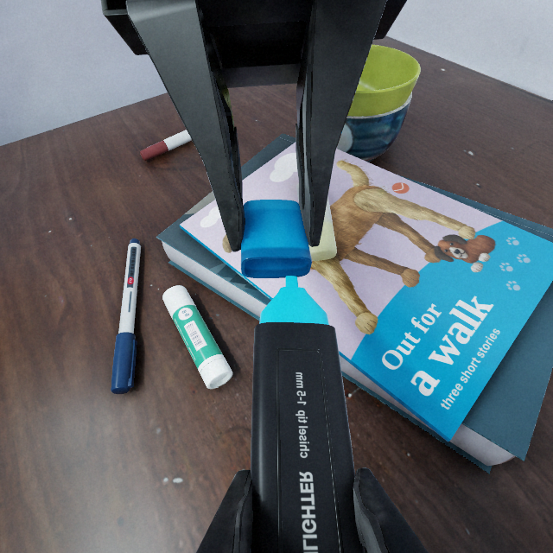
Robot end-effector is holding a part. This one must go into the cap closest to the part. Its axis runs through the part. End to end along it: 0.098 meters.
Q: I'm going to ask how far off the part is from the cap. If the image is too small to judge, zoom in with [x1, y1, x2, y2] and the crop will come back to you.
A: [200, 200, 370, 370]
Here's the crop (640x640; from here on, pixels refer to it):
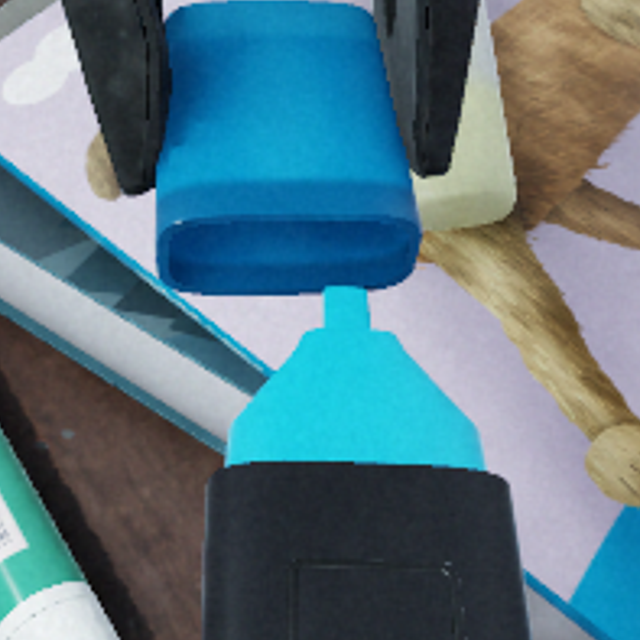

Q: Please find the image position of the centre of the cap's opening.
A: (288, 256)

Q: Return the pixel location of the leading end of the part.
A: (344, 288)

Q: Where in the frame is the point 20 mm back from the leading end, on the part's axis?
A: (353, 452)

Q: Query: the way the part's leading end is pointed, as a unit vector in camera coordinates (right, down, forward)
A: [-0.01, -0.76, 0.65]

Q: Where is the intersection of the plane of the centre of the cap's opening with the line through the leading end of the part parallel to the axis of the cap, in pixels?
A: (342, 273)

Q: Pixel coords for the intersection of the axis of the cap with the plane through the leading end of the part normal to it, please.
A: (290, 270)

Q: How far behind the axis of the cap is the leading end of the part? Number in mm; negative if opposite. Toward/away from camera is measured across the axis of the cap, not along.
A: 4

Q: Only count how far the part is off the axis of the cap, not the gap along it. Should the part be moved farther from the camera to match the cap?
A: No

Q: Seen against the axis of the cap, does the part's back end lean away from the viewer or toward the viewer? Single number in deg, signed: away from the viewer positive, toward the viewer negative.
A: -5

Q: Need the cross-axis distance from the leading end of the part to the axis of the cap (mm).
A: 7
